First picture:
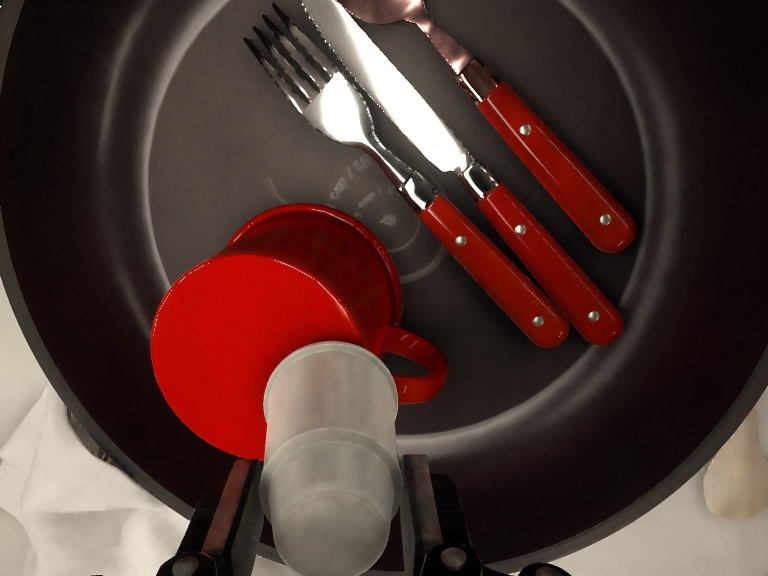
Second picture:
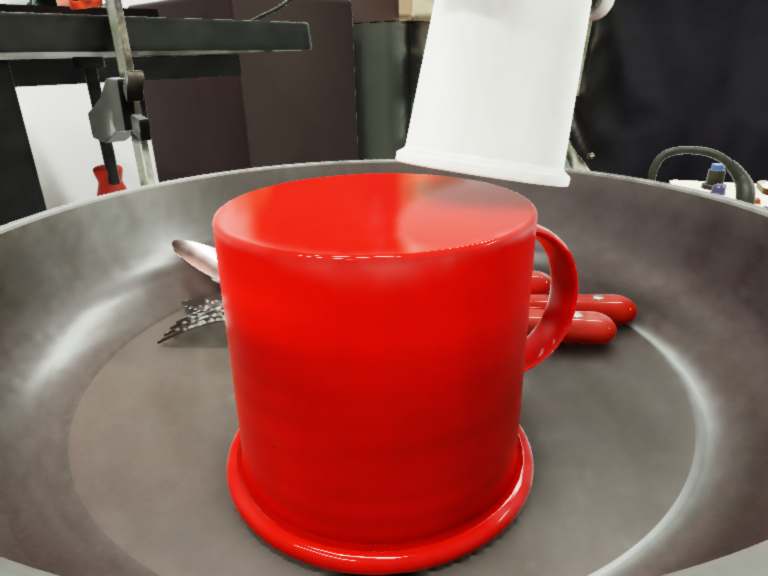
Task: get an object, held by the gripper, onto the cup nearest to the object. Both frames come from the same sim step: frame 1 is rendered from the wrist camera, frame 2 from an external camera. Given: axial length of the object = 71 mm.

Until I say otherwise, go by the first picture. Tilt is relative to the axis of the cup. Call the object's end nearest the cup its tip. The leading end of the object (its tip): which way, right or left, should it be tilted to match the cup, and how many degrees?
Right, 12°

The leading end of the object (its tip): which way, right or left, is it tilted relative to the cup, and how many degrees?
Left, 12°

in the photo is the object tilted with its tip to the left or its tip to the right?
left

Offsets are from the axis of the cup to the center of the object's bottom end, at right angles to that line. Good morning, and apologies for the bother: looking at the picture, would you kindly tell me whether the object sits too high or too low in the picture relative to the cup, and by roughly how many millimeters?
Too low, by 10.8 mm

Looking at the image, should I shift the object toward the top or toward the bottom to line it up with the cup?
Shift it toward the top of the image.

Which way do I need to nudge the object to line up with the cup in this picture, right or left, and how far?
Left, 28.5 mm
